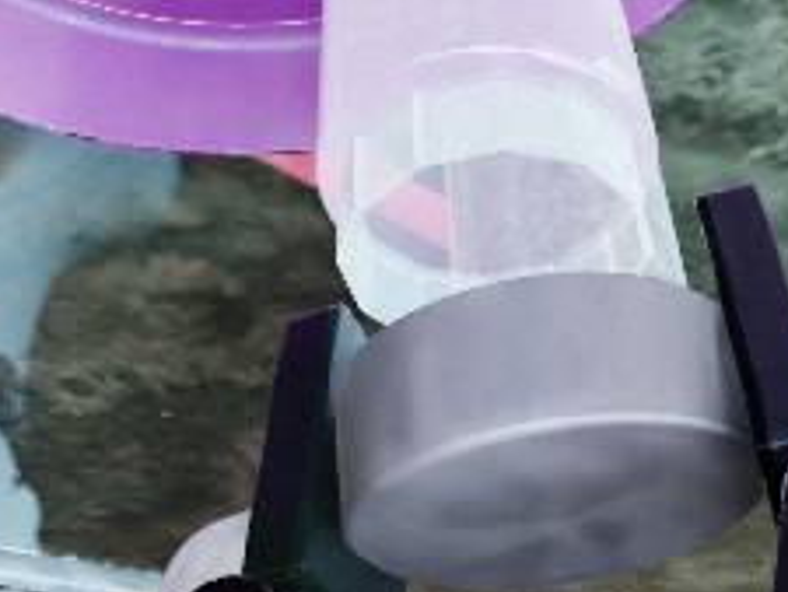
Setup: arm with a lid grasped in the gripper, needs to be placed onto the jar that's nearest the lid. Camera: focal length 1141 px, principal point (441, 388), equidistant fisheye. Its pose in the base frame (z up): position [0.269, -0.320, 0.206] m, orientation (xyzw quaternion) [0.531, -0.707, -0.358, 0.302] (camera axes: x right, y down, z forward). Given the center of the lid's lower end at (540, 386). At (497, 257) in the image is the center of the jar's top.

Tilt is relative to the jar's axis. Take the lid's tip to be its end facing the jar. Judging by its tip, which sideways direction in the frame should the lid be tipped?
Right
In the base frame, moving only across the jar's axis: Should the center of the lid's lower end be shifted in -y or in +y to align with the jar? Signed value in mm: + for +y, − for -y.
3.4
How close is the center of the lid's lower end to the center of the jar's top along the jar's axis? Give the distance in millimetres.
20.0 mm
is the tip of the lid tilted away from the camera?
no
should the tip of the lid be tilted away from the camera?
yes
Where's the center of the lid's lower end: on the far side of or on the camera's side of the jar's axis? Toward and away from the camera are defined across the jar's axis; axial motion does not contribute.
Camera's side
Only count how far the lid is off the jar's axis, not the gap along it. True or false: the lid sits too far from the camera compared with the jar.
False
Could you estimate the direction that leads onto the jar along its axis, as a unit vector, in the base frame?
[0.00, 0.00, -1.00]
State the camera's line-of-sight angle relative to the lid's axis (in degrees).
62°
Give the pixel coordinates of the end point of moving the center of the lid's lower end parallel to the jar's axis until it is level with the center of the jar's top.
(523, 241)
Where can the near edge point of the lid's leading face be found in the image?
(532, 273)
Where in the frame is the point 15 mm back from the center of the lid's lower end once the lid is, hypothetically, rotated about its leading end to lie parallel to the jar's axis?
(554, 514)
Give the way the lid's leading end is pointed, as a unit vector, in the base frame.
[0.11, 0.02, -0.99]
